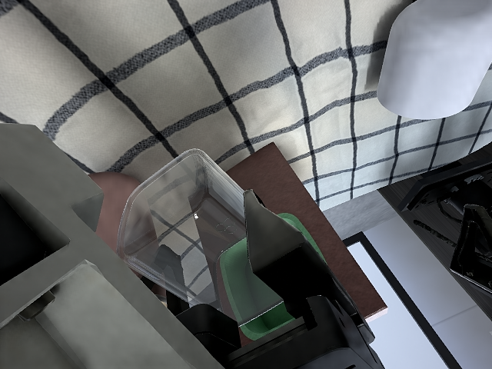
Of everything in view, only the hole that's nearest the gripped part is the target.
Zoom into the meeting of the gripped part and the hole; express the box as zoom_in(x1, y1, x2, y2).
zoom_in(120, 109, 380, 369)
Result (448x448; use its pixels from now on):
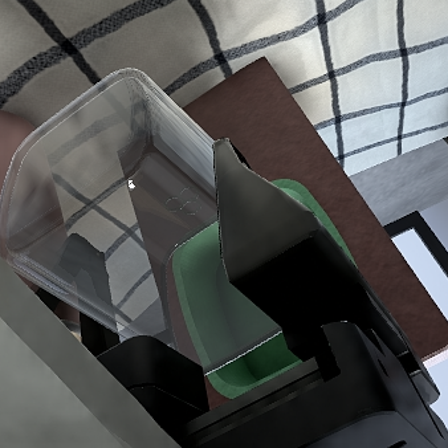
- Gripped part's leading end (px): [229, 276]
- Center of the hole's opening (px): [260, 279]
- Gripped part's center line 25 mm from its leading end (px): [194, 249]
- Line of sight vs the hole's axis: 23°
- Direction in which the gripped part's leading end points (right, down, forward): [0.54, 0.61, 0.59]
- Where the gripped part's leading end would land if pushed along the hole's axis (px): [238, 280]
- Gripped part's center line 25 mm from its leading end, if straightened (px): [201, 263]
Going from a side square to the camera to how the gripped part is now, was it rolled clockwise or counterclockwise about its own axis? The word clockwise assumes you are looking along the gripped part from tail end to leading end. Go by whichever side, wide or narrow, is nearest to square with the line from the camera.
Clockwise
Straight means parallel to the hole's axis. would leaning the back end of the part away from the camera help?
no
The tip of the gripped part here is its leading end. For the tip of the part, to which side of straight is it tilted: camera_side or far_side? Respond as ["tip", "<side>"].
["tip", "camera_side"]
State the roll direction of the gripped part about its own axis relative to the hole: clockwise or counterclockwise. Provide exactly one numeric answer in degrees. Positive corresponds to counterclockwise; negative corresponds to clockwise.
1
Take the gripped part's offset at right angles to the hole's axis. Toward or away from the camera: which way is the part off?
Away from the camera
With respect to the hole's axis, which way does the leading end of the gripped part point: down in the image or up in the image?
Down
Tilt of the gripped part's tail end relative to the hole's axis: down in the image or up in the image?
Up
